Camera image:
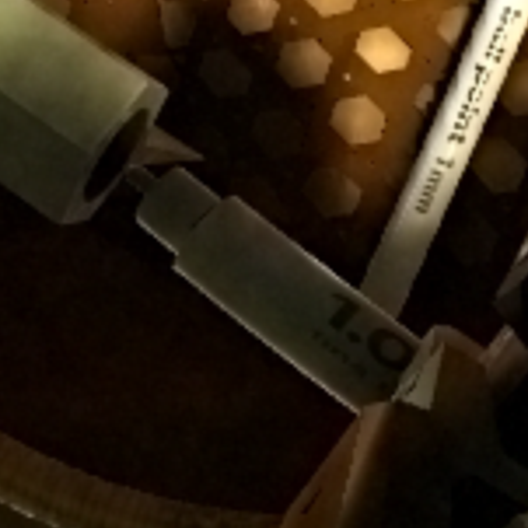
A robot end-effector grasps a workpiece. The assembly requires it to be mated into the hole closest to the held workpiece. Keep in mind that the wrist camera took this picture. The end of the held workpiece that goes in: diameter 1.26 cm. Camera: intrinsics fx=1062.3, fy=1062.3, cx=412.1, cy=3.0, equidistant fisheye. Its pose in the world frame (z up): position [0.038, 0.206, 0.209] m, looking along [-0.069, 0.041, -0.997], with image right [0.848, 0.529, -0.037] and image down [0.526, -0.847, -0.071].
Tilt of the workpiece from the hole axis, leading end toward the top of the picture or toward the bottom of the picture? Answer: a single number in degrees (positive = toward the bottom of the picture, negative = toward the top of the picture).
-7
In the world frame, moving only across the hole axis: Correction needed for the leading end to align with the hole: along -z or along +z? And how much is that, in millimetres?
2.2 mm +z
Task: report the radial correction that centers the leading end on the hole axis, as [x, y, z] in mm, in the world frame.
[0.0, 1.0, 2.2]
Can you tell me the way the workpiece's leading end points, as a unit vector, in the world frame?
[-0.98, 0.08, -0.15]
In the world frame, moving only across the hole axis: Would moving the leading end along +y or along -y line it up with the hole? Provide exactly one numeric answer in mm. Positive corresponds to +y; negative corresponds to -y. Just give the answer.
1.0
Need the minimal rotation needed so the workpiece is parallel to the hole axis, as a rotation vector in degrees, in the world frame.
[0, 9, 5]
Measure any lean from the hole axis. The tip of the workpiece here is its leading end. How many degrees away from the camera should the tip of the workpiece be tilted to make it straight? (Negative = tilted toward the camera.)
-8°
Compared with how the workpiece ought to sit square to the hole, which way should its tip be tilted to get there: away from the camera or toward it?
Toward it
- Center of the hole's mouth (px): [116, 155]
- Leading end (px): [129, 168]
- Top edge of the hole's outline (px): [147, 108]
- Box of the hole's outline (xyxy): [82, 107, 148, 202]
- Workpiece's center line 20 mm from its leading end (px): [244, 266]
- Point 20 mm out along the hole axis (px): [245, 241]
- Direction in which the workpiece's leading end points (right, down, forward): [-0.79, -0.58, 0.22]
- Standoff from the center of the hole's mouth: 1.9 mm
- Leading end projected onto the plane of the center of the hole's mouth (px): [117, 160]
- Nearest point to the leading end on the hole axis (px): [128, 163]
